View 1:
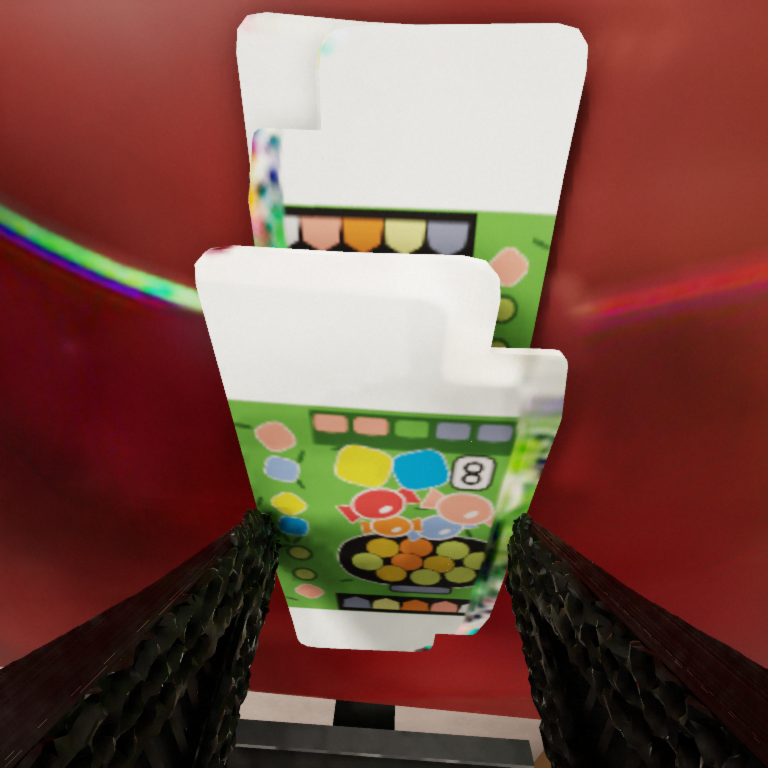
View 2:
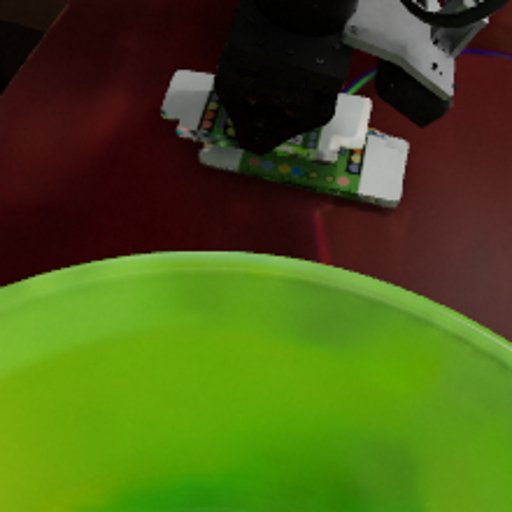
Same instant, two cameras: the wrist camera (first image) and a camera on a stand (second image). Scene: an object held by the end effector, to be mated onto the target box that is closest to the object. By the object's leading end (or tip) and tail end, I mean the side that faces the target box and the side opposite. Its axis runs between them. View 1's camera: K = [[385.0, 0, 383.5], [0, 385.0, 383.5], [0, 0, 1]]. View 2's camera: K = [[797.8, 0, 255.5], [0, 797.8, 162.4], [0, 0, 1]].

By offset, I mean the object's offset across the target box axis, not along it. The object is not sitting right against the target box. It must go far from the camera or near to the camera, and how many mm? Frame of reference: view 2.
Near to the camera, by 1.4 mm.

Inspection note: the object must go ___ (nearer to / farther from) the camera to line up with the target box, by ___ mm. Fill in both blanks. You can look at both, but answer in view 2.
Nearer to, 1.4 mm

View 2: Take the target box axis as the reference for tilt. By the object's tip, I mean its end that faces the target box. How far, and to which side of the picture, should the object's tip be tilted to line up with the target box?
5° to the left

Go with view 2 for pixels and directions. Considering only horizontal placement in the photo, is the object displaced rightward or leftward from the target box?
It's displaced leftward.
